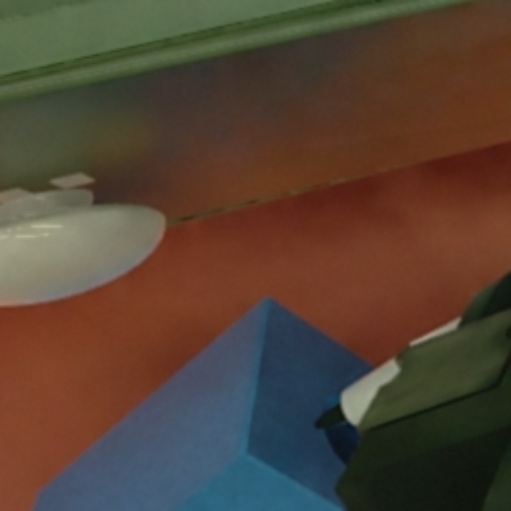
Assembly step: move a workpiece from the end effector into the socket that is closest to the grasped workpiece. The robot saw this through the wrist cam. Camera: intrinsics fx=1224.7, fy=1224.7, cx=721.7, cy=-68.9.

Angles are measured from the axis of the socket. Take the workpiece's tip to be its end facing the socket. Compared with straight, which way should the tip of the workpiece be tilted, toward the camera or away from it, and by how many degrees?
Away from the camera, 3°

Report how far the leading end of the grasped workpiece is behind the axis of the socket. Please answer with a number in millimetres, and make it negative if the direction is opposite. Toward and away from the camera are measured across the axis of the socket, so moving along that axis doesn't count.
-9.2

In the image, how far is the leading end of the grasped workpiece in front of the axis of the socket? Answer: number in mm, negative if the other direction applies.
9.2

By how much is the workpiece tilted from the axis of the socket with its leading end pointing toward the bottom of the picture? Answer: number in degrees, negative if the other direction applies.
-13

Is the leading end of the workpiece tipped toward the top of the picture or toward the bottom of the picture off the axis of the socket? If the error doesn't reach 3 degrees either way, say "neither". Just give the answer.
Up
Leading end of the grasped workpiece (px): (316, 425)
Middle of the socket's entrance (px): (358, 436)
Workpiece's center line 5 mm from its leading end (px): (352, 407)
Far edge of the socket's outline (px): (378, 418)
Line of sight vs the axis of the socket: 58 degrees
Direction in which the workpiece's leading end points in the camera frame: [-0.88, 0.46, 0.07]
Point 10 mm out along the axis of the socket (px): (415, 388)
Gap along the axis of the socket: 2.2 mm
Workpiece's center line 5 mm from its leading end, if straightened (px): (346, 400)
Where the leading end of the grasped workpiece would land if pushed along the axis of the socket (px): (303, 436)
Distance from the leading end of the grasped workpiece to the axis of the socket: 10.2 mm
